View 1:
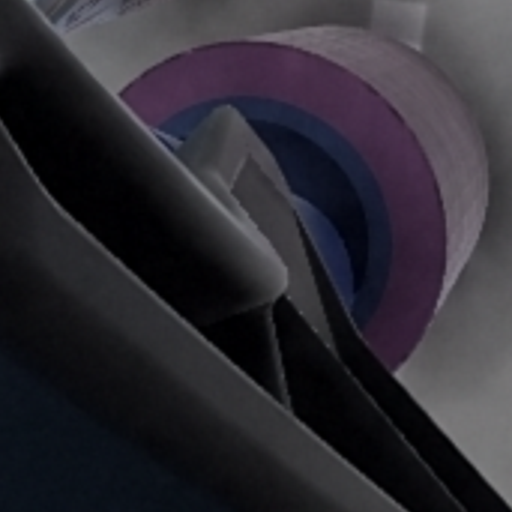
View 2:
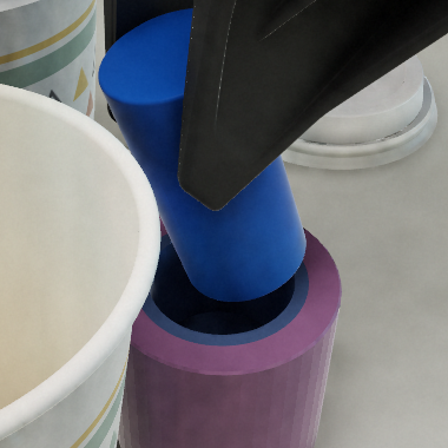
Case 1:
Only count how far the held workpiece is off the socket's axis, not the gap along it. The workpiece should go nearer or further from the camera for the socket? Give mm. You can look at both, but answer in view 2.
Nearer, 3.2 mm.

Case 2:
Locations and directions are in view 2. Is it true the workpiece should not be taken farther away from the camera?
Yes

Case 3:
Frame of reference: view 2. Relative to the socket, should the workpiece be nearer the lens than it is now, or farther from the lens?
Nearer

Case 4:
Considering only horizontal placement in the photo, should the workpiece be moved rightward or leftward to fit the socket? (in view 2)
It should be moved leftward.

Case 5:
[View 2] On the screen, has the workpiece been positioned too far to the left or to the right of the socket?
It has been positioned too far to the right.

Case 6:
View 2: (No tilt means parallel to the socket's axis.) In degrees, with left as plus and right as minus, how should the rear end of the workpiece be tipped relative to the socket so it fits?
-16°

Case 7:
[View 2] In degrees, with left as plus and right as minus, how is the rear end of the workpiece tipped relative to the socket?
+16°

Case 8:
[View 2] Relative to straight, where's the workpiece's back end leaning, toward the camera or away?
It's leaning toward the camera.

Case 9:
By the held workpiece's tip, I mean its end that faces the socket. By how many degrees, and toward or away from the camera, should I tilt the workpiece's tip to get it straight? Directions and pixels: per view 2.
5 degrees, toward the camera.
